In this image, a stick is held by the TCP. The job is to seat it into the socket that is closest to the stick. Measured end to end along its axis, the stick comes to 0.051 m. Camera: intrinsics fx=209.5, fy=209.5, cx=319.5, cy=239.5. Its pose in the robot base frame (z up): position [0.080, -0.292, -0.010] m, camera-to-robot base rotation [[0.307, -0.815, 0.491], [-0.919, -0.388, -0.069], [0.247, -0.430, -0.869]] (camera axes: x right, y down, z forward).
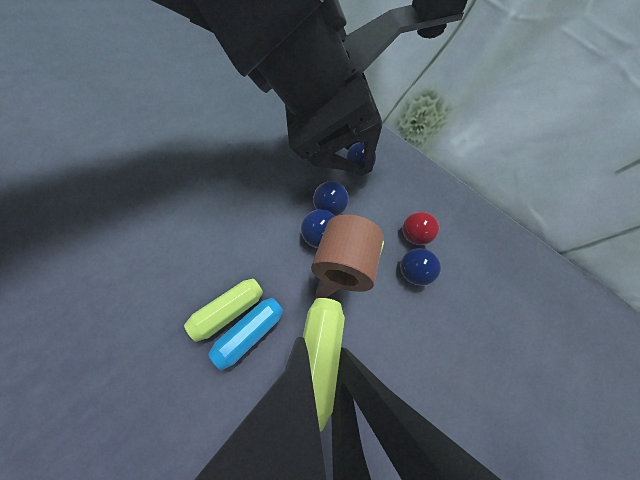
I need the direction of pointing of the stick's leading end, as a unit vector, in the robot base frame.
[0.99, 0.12, -0.03]

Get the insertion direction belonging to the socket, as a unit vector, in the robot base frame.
[1.00, 0.00, 0.00]

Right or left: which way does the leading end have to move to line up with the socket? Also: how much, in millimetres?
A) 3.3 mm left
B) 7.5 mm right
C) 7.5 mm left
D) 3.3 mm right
D

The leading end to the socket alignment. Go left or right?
Right

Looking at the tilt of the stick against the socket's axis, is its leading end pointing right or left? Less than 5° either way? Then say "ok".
Left

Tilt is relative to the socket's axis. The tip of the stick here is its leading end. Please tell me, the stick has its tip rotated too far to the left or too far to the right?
Too far to the left.

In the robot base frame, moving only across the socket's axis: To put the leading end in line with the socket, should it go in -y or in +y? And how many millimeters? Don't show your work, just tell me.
3.8 mm -y

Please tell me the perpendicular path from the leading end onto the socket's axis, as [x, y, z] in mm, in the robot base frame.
[0.0, -3.8, -1.7]

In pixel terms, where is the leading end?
(328, 301)

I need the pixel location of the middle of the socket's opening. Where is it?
(341, 278)

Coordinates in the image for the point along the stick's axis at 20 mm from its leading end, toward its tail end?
(321, 342)

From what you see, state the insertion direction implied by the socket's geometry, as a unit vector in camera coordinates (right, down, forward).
[0.31, -0.82, 0.49]

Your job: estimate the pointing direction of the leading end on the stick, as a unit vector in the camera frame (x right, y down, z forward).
[0.19, -0.84, 0.50]

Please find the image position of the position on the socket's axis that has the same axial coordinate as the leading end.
(333, 304)

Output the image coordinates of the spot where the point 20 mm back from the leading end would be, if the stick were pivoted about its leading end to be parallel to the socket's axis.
(316, 341)

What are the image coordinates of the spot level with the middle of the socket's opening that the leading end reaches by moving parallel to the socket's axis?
(336, 274)

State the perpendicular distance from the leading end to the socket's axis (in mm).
4.1
